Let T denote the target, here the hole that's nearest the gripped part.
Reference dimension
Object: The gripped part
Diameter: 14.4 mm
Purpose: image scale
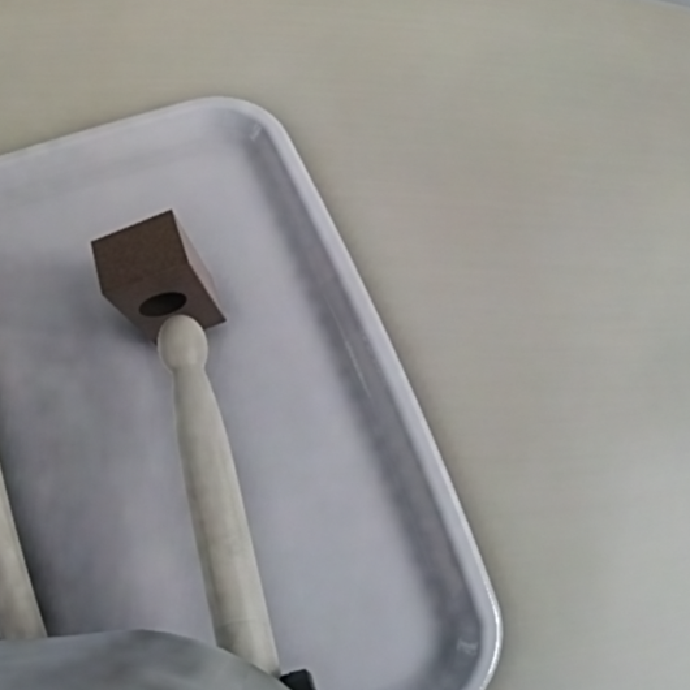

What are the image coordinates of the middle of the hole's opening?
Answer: [162, 304]
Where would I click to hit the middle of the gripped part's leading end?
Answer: [176, 316]
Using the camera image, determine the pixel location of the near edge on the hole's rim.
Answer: [159, 294]
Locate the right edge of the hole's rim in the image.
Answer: [186, 298]
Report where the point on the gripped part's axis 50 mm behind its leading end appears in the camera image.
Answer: [210, 479]
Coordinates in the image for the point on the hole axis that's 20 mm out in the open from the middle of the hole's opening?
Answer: [179, 362]
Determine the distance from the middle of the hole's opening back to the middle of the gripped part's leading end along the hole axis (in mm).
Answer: 7 mm
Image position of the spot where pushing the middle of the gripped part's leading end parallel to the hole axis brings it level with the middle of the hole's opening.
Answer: [171, 298]
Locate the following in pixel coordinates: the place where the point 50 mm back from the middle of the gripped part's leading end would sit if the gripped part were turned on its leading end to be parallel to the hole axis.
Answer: [224, 476]
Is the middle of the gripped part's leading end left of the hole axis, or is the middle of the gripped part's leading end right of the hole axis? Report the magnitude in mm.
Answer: Right, 3 mm
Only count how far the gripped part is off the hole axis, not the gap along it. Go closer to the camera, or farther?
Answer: Farther.
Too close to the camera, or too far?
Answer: Too close.
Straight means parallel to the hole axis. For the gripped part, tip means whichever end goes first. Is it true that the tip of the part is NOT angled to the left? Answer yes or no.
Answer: yes
